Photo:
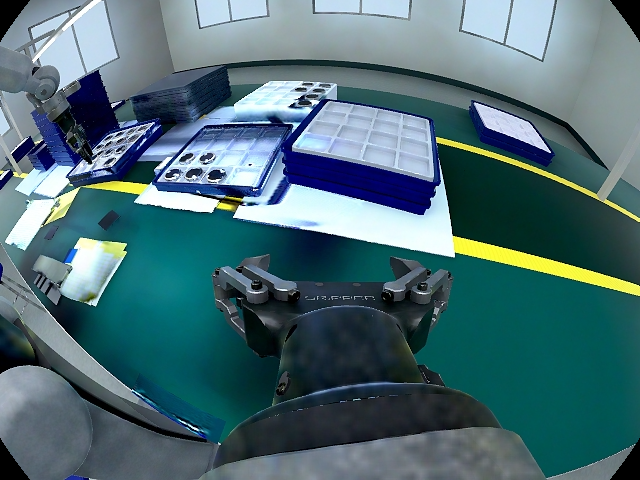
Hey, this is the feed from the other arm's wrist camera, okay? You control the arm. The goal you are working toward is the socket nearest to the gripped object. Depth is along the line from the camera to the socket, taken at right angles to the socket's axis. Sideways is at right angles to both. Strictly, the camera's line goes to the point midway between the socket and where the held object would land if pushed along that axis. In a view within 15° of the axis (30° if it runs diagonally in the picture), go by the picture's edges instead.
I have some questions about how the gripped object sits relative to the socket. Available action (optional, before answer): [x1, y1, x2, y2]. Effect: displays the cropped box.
[50, 110, 150, 210]
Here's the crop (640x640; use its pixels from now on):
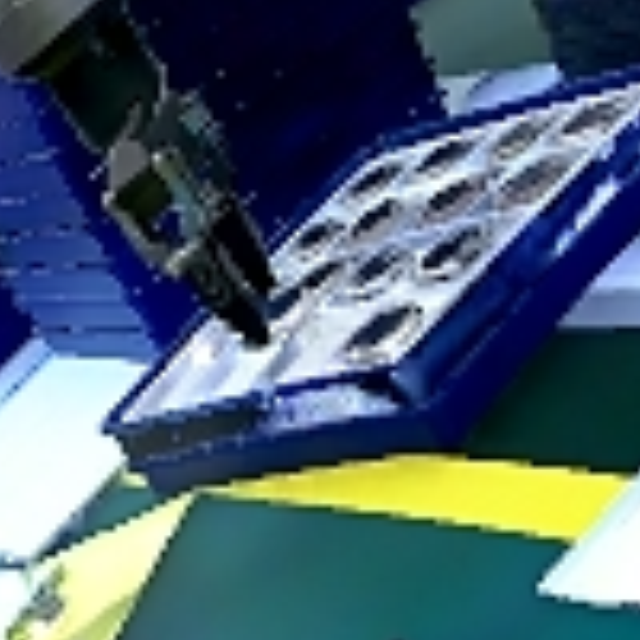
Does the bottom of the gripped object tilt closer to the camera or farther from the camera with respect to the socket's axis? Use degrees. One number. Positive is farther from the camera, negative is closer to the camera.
5.3
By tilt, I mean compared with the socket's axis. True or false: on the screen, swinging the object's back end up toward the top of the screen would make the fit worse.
True
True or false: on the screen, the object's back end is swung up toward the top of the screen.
True
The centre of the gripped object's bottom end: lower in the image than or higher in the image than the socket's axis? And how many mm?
Can't tell exactly from this view: somewhere between 6 mm lower and 20 mm lower. I'd look again from closer, or from another side.
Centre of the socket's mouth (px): (309, 346)
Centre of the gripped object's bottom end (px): (278, 329)
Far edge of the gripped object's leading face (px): (271, 316)
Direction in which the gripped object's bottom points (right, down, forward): [-0.14, 0.66, 0.74]
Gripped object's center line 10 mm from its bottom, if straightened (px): (269, 313)
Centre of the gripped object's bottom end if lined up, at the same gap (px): (294, 319)
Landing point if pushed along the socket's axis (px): (293, 357)
